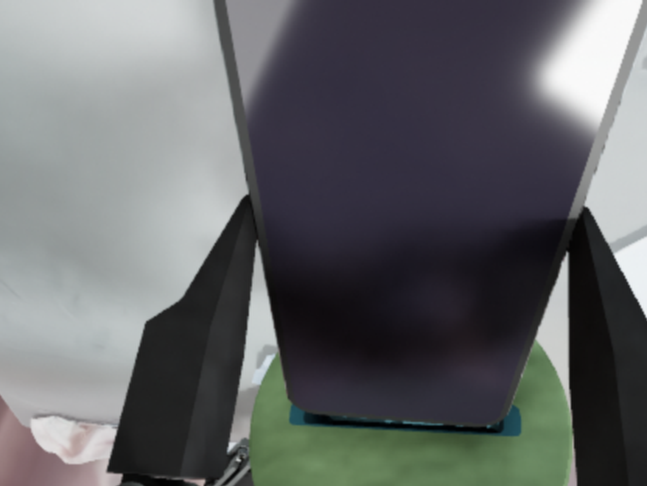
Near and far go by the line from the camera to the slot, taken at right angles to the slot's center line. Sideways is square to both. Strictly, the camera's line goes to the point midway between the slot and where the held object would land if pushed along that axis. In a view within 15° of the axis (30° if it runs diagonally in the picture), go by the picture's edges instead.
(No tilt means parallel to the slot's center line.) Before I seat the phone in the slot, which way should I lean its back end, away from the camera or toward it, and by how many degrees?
Toward the camera, by 12.0 degrees.
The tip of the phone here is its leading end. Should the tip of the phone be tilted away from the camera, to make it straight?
Yes
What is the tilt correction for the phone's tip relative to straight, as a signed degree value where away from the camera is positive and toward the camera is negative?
+12.0°
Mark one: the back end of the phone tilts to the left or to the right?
right
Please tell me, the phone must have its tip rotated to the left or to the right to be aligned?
To the right.
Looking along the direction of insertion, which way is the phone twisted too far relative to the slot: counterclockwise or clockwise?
counterclockwise
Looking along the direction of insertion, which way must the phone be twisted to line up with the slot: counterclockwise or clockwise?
clockwise
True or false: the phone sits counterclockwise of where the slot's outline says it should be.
True.
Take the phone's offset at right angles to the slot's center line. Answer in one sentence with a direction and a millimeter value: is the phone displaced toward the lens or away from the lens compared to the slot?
It is displaced 2 mm toward the lens.
